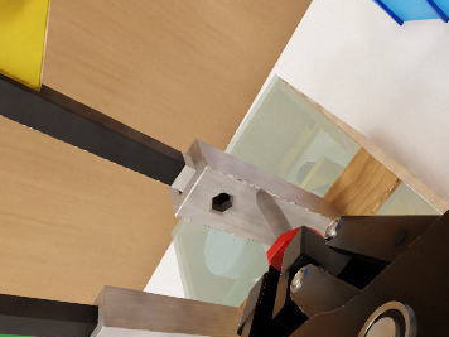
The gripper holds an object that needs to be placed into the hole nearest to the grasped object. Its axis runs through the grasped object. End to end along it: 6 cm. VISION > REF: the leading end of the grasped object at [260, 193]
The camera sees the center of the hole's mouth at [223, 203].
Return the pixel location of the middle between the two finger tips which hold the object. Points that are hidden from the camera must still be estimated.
[304, 262]

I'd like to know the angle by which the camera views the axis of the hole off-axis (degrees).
38 degrees

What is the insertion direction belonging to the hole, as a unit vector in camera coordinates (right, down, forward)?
[-0.39, -0.52, 0.76]

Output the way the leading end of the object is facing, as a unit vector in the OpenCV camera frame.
[-0.41, -0.56, 0.72]

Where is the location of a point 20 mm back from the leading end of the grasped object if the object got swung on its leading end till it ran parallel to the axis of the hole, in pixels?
[282, 230]

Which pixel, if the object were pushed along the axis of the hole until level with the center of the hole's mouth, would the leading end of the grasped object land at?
[258, 190]

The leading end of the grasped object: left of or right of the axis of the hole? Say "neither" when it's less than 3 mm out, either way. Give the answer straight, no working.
right

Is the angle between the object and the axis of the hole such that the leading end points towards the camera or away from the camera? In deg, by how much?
towards, 3 degrees
